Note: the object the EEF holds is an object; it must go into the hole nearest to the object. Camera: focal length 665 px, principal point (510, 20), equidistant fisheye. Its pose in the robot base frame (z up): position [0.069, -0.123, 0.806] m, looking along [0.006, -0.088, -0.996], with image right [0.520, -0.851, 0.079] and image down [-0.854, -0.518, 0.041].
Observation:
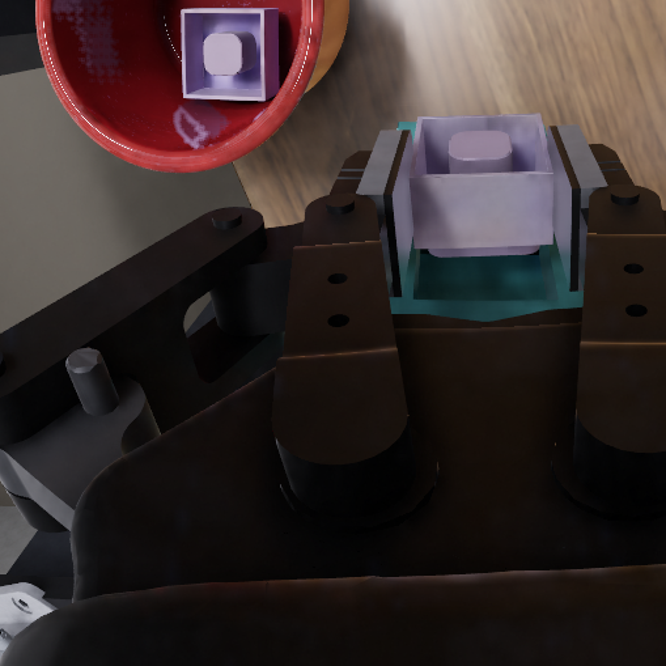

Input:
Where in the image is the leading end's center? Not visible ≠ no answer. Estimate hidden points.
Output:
(483, 225)

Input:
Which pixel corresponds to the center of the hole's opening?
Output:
(483, 255)

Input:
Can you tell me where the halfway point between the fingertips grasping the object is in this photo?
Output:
(481, 178)

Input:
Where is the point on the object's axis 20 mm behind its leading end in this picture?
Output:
(480, 156)

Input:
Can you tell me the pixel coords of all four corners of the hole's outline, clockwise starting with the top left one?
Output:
(419, 215), (542, 217), (558, 299), (412, 299)

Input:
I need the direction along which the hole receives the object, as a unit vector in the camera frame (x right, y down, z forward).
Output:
[-0.05, 0.95, 0.32]

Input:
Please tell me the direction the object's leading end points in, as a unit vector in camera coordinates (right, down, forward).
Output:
[0.01, 0.96, 0.29]

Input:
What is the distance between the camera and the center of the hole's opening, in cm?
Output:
18.0 cm

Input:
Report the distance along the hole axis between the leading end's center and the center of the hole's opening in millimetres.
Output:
11.9 mm

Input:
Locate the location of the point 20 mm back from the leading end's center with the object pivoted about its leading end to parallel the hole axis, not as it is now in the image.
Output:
(486, 158)

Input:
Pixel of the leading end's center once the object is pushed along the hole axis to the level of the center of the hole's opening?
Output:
(481, 261)

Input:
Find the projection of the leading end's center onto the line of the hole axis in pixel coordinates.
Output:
(484, 219)

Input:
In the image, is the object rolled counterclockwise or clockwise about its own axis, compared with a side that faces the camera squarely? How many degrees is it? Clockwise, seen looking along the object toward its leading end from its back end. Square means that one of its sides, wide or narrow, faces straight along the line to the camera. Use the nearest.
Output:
0°

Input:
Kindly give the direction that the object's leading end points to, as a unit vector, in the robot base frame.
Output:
[-0.81, -0.53, -0.24]

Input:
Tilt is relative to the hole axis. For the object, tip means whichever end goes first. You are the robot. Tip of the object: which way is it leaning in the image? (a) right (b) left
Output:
a

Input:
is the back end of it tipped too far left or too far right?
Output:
left

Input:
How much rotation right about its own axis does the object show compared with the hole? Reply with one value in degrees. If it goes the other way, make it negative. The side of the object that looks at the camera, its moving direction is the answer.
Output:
-1

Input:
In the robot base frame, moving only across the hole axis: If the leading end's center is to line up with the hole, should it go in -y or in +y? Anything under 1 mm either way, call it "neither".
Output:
neither

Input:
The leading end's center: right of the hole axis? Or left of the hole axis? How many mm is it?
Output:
left, 0.4 mm

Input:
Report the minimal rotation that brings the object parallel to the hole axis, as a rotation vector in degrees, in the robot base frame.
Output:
[2, -2, -3]

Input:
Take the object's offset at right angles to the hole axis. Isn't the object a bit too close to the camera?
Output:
Yes

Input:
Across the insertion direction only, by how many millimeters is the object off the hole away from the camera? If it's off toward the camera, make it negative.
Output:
-2.7 mm
